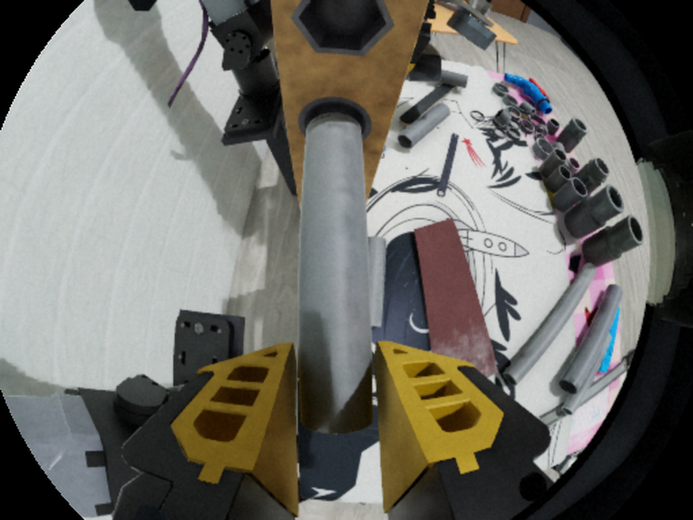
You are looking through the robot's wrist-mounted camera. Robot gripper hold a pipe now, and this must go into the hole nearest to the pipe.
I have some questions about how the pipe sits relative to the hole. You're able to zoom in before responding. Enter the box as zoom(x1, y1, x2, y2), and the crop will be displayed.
zoom(160, 40, 510, 390)
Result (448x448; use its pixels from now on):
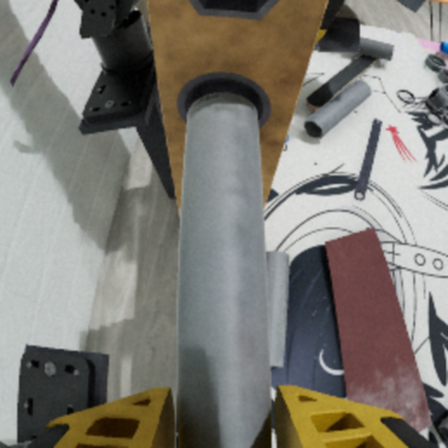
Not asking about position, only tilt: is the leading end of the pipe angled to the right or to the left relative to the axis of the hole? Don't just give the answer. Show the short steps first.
Leading end at (222, 116)
50 mm back along its center line: (222, 236)
If it were straight, that would be at (207, 234)
The difference has a component of 14.8 px to the right
At about 3.26 px/mm, that's 14.8 / 3.26 = 4.5 mm
Its tail end leans asin(4.5 / 50) = 5° that way, so its leading end points to the left
Final answer: left
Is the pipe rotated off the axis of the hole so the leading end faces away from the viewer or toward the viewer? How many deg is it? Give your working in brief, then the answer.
Leading end at (222, 116)
50 mm back along its center line: (222, 236)
If it were straight, that would be at (207, 234)
The difference has a component of 1.7 px away from the viewer
At about 1.35 px/mm, that's 1.7 / 1.35 = 1.3 mm
Its tail end leans asin(1.3 / 50) = 1° that way, so its leading end points toward the viewer
Final answer: 1° toward
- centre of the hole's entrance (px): (223, 108)
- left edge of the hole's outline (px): (184, 104)
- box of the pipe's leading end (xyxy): [187, 91, 257, 138]
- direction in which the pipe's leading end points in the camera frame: [-0.02, -0.97, 0.25]
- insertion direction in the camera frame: [0.07, -0.96, 0.29]
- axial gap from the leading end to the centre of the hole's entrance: 4.8 mm
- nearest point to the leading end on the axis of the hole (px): (222, 116)
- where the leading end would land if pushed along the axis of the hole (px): (223, 108)
